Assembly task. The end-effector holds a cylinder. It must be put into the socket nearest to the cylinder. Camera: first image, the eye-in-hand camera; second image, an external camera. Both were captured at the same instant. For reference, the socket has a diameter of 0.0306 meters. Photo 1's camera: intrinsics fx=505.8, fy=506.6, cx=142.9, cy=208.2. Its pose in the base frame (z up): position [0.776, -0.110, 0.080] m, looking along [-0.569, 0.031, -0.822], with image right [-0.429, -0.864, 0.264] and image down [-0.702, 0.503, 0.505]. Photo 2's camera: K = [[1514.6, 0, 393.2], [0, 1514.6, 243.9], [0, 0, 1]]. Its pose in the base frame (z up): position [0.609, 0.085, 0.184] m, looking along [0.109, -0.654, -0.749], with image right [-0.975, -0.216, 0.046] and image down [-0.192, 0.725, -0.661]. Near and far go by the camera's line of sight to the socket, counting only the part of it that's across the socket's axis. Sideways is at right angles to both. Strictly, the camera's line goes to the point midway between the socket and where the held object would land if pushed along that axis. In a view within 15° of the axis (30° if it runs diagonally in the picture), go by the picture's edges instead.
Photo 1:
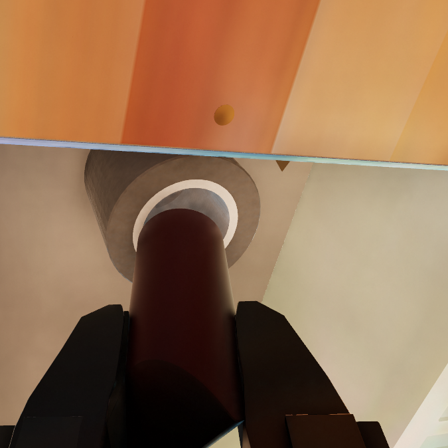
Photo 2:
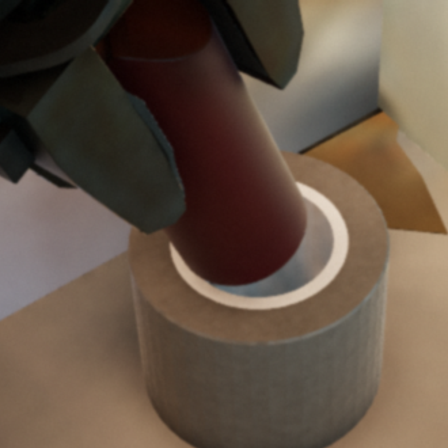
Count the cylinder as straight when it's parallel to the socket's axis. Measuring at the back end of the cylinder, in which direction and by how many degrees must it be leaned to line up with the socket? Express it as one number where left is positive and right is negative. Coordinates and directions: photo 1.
-14°

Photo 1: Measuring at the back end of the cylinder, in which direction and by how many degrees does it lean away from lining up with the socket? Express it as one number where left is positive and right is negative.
+14°

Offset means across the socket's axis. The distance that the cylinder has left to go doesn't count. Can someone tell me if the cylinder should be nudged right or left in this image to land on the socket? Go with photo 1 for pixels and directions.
It should be nudged right.

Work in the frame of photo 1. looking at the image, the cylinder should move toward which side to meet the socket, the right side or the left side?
the right side

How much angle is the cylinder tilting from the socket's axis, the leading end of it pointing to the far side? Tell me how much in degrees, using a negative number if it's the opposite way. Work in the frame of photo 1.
+13

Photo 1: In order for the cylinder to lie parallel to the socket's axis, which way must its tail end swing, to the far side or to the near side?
Far side
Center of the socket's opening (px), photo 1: [186, 228]
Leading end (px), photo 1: [180, 245]
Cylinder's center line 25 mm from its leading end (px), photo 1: [181, 293]
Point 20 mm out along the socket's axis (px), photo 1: [208, 265]
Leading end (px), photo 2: [243, 228]
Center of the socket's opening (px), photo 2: [259, 240]
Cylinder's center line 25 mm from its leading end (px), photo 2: [203, 161]
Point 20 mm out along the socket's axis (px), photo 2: [257, 172]
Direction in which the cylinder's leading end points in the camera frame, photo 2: [0.21, 0.48, 0.85]
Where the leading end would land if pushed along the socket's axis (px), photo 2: [244, 254]
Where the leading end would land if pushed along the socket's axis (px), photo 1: [172, 231]

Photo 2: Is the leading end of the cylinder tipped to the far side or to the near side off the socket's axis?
Far side
